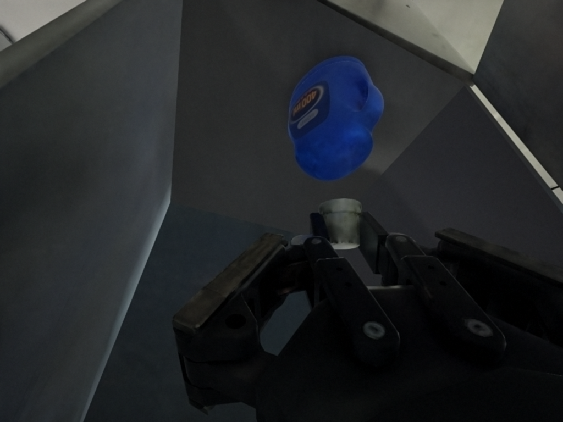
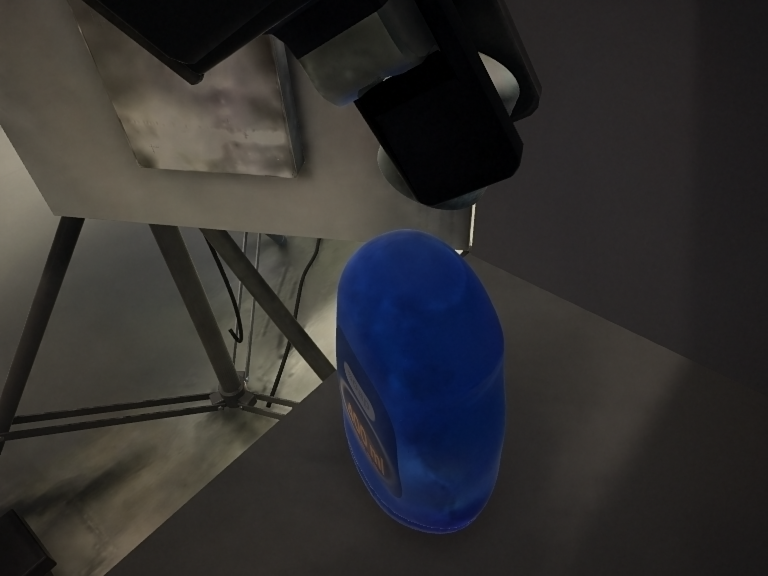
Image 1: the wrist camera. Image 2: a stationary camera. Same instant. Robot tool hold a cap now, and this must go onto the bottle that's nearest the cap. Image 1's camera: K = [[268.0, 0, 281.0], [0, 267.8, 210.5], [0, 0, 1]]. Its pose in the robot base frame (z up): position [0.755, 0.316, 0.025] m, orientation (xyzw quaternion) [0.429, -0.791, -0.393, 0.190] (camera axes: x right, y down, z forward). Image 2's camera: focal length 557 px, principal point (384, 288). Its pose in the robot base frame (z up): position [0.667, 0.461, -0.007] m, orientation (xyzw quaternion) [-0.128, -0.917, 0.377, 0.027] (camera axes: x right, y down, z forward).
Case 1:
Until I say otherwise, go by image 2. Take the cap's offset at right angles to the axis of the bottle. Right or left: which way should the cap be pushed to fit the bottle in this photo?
It should be pushed to the left.

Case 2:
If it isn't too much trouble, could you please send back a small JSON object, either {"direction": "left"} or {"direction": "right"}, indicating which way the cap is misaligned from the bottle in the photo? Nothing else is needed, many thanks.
{"direction": "right"}

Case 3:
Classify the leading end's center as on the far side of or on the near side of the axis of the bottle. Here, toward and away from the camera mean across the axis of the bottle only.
Near side

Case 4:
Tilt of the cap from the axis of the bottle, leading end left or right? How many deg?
Left, 18.8°

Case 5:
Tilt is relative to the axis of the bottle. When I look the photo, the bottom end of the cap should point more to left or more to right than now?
right

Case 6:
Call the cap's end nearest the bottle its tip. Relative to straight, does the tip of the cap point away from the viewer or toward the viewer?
away

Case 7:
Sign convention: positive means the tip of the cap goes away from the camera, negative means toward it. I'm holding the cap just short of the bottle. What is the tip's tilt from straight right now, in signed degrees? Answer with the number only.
3.5
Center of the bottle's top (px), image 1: (338, 169)
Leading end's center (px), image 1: (339, 206)
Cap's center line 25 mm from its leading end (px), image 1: (342, 246)
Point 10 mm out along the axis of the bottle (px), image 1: (339, 180)
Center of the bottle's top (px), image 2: (411, 253)
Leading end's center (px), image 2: (431, 171)
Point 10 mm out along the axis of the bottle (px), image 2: (411, 223)
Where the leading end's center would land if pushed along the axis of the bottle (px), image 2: (429, 259)
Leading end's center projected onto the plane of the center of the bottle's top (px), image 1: (335, 174)

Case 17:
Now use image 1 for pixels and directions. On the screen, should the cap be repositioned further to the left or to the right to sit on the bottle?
It should be repositioned further to the right.
